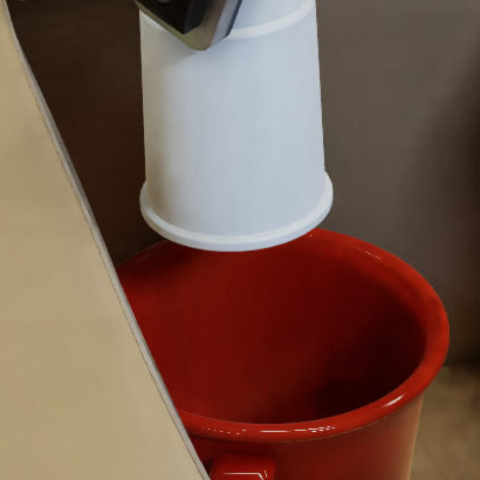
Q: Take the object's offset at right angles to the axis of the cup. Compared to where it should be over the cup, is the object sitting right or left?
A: left
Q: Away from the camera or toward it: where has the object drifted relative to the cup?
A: Away from it
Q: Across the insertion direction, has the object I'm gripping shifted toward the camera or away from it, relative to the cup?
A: It has shifted away from the camera.
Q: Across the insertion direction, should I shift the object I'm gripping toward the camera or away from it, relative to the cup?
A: I should shift it toward the camera.
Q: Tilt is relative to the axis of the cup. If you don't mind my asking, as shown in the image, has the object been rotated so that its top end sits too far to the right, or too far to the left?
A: Its top end sits 2° too far to the left.
